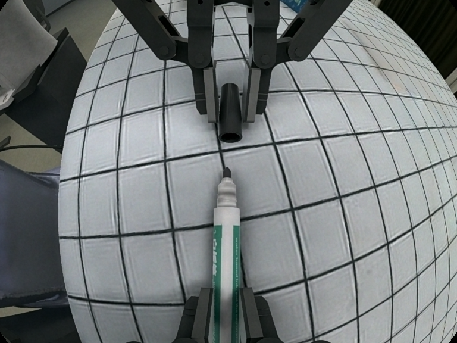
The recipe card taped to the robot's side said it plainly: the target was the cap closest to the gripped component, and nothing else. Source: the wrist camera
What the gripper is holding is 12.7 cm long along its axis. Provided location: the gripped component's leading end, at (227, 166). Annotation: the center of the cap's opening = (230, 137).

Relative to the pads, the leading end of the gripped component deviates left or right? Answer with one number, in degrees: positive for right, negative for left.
0

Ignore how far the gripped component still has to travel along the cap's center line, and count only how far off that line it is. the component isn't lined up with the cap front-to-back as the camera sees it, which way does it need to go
forward, toward the camera

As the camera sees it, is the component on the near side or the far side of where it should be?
the far side
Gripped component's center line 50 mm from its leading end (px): (226, 250)
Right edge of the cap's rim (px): (239, 137)
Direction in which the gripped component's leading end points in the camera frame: [0.00, -0.94, 0.33]
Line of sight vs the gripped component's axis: 69°
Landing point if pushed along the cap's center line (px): (227, 139)
